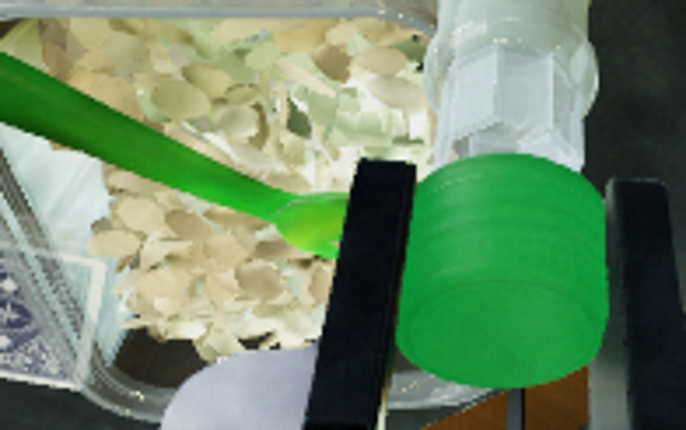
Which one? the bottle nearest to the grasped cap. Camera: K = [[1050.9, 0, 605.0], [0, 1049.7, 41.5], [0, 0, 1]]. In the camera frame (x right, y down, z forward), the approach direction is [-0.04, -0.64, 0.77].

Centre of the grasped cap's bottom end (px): (505, 211)
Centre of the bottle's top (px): (507, 169)
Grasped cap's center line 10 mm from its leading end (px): (503, 278)
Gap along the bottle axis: 8.7 mm
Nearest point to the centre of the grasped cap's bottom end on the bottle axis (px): (505, 220)
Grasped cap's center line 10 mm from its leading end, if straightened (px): (502, 276)
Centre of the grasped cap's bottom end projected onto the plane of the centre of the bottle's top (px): (507, 160)
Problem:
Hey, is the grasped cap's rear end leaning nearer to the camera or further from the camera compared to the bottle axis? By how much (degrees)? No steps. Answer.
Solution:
2° further
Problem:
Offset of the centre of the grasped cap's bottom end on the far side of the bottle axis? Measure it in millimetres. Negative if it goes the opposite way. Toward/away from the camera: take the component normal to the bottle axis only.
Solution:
-1.6
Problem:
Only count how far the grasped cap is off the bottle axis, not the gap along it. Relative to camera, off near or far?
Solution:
Near
